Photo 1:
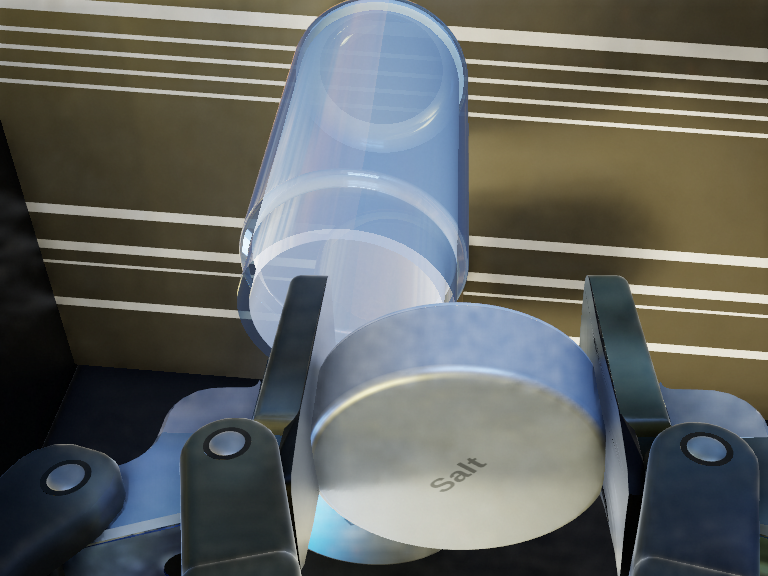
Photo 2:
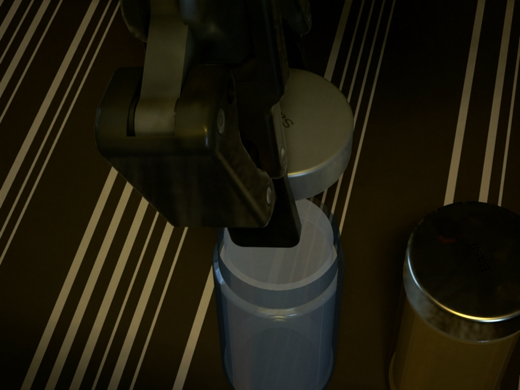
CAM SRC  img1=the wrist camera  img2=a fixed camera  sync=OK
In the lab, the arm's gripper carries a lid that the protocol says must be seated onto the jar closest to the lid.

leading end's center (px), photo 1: [455, 402]
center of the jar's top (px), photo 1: [352, 271]
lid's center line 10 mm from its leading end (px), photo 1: [456, 455]
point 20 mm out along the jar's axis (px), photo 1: [340, 349]
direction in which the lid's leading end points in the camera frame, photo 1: [0.05, -0.68, 0.73]
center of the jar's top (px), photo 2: [278, 256]
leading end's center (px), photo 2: [279, 145]
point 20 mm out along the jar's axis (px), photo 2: [278, 221]
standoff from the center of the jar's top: 32.8 mm
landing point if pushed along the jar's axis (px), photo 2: [279, 207]
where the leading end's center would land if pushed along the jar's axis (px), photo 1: [457, 263]
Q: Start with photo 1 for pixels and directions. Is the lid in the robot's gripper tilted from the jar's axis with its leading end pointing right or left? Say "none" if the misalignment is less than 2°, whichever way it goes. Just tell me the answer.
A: none
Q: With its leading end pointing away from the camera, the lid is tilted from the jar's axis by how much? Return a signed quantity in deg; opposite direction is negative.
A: 0
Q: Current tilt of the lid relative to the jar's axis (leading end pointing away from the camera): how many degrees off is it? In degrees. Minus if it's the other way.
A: 0
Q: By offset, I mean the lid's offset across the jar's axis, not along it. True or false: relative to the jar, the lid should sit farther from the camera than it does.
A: True
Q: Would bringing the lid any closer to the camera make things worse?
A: Yes
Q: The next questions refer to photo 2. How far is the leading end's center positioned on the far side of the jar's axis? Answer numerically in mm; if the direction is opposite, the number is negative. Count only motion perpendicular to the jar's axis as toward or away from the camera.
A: 19.7
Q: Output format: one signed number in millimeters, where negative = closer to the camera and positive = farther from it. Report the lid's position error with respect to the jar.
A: 19.7
